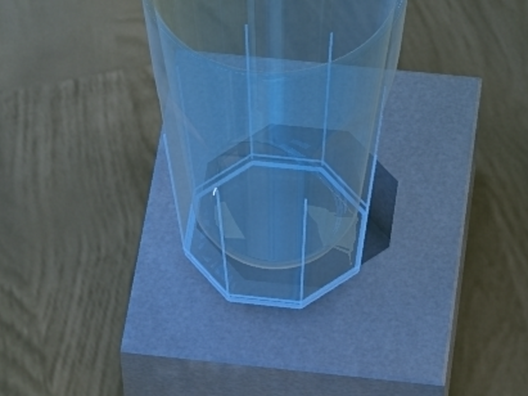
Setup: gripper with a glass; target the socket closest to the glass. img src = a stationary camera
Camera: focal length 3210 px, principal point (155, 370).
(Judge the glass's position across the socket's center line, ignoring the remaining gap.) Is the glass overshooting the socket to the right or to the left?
left

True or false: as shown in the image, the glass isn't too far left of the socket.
False

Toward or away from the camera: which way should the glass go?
Away from the camera

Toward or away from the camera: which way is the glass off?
Toward the camera
